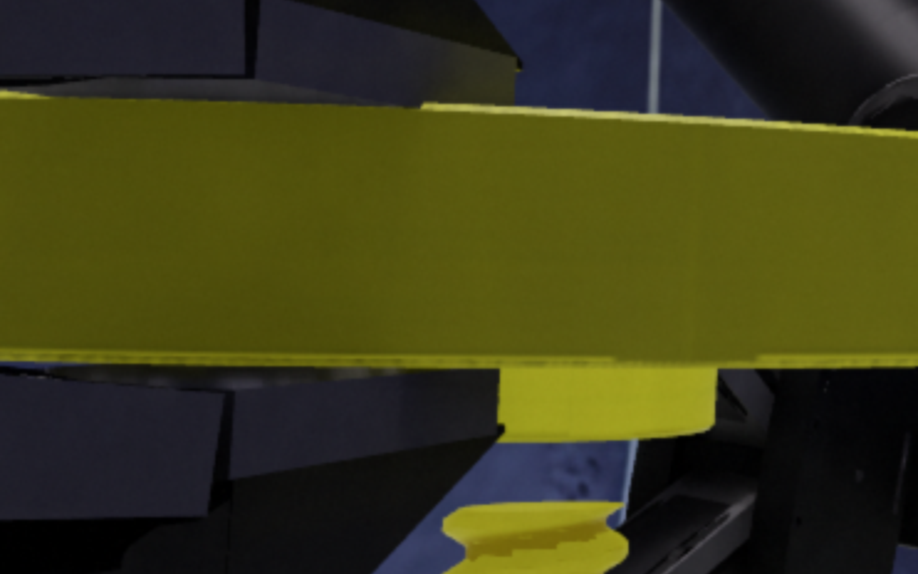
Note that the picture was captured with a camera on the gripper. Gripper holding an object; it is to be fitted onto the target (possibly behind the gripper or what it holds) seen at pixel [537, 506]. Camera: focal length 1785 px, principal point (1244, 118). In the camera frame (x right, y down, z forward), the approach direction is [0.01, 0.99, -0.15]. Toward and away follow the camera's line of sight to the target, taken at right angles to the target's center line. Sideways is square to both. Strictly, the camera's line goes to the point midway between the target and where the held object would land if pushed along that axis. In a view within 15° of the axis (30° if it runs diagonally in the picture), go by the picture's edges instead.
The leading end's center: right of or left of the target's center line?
Right

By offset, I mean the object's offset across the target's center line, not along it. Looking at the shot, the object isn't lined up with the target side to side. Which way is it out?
Right

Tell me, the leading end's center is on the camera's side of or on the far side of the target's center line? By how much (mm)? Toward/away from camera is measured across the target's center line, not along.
Unclear from this view: probably between 8 mm to the camera's side and 14 mm to the far side. I'd look again from closer, or from another side.

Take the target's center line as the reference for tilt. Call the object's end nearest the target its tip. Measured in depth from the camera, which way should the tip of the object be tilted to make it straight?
Toward the camera

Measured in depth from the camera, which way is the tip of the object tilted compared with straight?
Away from the camera

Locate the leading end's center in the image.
(549, 428)

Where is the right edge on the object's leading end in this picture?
(713, 426)

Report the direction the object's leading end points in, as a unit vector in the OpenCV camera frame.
[-0.02, 1.00, -0.09]

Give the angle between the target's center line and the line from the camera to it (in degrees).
87°

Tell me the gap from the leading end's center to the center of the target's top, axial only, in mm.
10 mm

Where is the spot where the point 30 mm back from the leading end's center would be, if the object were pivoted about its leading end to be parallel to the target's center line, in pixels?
(561, 199)

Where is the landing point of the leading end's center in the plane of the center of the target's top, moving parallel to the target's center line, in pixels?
(545, 502)

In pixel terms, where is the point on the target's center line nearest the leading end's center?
(541, 429)
